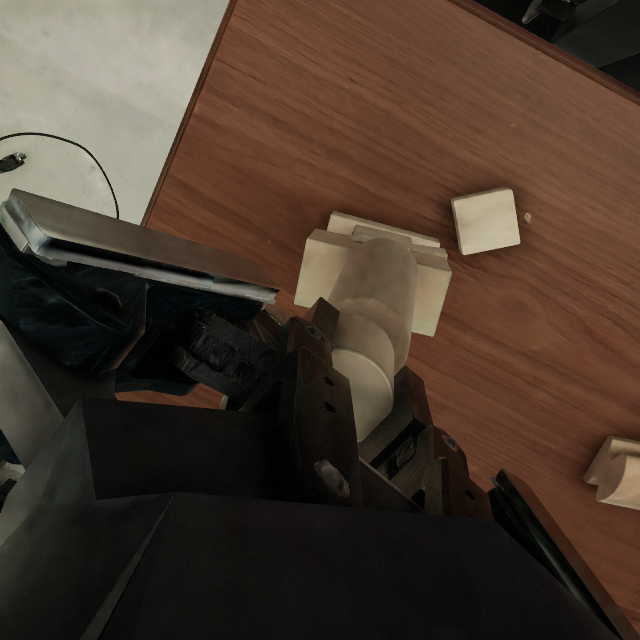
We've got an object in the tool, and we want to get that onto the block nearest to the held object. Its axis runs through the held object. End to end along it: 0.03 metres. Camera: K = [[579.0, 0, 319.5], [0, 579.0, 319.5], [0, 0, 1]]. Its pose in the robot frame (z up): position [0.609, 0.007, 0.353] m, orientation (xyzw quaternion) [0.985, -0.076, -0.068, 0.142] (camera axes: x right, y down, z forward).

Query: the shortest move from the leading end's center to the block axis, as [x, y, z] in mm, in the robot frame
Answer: [3.9, 1.7, 0.0]
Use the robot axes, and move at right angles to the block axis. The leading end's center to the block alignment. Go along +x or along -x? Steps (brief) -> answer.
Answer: Move right ≈ 3.2 mm, along [0.95, -0.30, 0.00]
Move to the far side ≈ -2.8 mm, along [-0.30, -0.95, 0.00]
x: 3.2 × 0.95 + -2.8 × -0.3 = 3.9 mm
So: +x
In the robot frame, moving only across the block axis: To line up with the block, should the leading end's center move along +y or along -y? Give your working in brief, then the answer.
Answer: Move right ≈ 3.2 mm, along [0.95, -0.30, 0.00]
Move to the far side ≈ -2.8 mm, along [-0.30, -0.95, 0.00]
y: 3.2 × -0.3 + -2.8 × -0.95 = 1.7 mm
So: +y
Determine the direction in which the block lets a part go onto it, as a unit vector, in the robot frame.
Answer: [0.00, 0.00, -1.00]
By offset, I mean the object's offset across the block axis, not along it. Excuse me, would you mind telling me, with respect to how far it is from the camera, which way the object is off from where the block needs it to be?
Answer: Too far from the camera
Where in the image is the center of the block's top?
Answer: (360, 344)
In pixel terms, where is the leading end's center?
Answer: (348, 356)
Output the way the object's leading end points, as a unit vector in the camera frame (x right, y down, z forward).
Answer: [0.12, -0.32, 0.94]
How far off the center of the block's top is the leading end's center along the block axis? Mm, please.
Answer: 4.7 mm
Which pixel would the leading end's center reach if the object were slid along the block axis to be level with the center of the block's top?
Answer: (349, 351)
